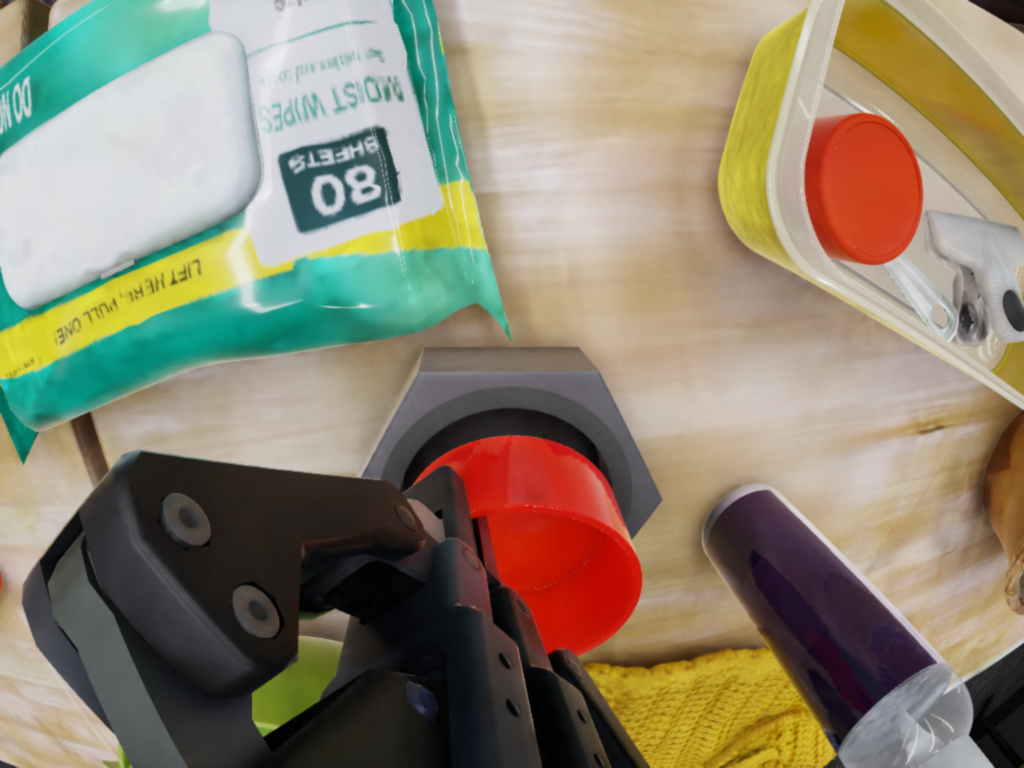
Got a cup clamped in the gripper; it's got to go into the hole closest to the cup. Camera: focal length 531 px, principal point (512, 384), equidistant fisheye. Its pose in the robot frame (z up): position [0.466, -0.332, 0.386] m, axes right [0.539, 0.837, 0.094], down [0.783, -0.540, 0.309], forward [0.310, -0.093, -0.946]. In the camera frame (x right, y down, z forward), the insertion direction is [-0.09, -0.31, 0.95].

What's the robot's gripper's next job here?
Tilt the cup's tail end 3° to the right and 8° nearer to the camera, pivoting on its leading end. Move the cup 3 mm further from the camera. Then slide it straight in.
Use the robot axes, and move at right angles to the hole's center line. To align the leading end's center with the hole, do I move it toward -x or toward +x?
+x
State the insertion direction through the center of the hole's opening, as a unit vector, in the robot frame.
[0.00, 0.00, -1.00]
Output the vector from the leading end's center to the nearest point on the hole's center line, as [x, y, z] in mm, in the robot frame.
[3.1, -1.5, 0.0]
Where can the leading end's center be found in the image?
(509, 522)
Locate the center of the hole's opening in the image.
(507, 508)
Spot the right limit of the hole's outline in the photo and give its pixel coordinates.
(612, 490)
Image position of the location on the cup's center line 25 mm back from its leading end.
(514, 577)
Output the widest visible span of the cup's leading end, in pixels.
210 px
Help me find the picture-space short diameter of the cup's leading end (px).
157 px
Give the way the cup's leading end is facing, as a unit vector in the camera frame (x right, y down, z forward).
[-0.05, -0.45, 0.89]
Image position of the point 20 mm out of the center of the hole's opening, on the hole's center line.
(512, 540)
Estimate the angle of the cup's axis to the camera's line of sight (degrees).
42°
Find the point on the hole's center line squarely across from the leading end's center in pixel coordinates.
(511, 530)
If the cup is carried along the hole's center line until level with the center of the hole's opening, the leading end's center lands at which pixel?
(506, 500)
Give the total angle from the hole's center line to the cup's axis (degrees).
9°
